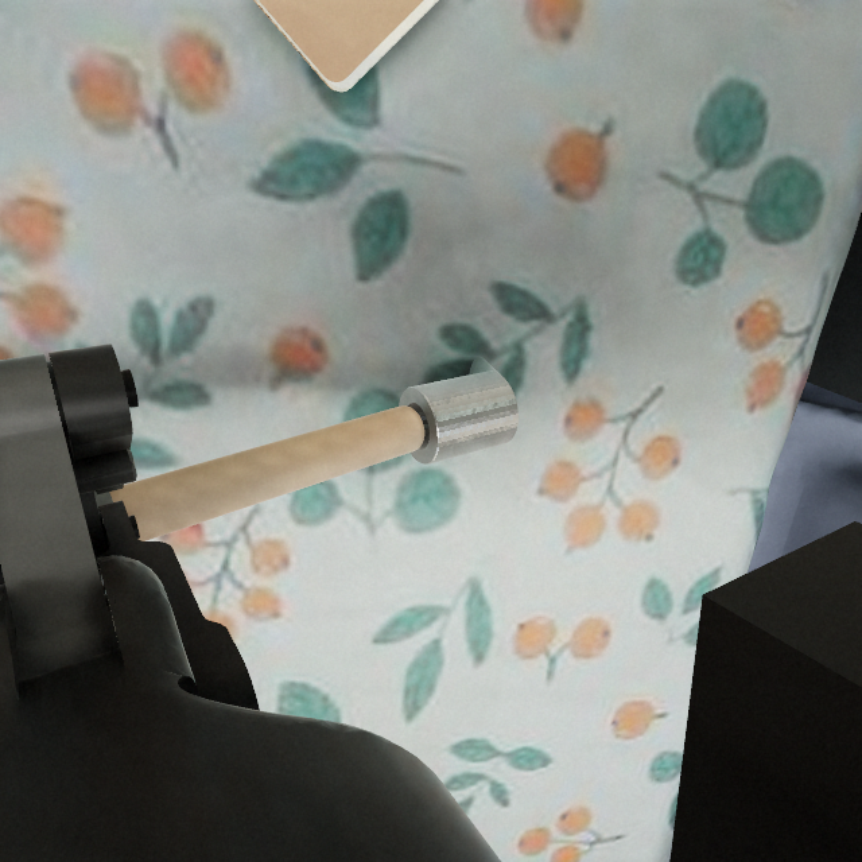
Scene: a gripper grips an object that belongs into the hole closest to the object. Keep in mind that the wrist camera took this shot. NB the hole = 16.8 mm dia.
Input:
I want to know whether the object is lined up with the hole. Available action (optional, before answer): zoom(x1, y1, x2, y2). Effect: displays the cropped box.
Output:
zoom(250, 310, 490, 550)
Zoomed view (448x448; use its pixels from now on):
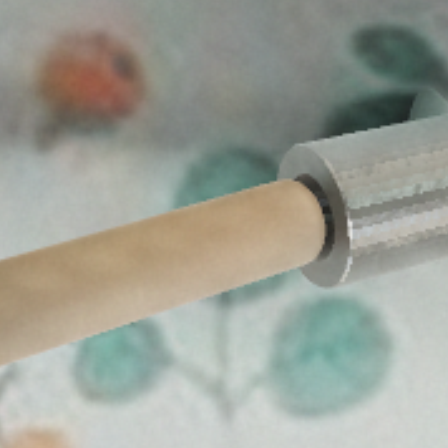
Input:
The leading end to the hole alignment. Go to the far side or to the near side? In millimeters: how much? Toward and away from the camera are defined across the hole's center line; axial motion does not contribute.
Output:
far side, 3.9 mm
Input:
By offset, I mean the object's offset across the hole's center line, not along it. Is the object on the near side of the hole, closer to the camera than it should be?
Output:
Yes
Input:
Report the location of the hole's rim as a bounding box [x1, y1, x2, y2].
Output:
[289, 173, 334, 260]
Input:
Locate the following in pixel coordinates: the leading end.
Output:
[310, 216]
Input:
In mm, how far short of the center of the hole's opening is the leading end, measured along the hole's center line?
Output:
2.1 mm
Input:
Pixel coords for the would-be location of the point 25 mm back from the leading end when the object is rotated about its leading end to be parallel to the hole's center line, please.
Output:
[188, 245]
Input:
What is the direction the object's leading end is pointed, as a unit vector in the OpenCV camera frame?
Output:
[0.78, -0.25, 0.57]
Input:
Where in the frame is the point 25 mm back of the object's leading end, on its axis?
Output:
[196, 251]
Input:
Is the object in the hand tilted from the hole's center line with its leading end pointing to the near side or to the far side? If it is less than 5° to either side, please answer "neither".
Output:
far side
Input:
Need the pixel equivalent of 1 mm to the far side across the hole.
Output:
2.4
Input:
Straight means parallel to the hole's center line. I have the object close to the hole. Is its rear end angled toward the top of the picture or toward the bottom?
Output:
Bottom
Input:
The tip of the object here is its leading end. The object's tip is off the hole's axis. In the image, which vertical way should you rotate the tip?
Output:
Down
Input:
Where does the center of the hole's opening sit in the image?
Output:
[311, 217]
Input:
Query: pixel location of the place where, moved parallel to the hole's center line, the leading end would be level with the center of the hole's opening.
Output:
[320, 214]
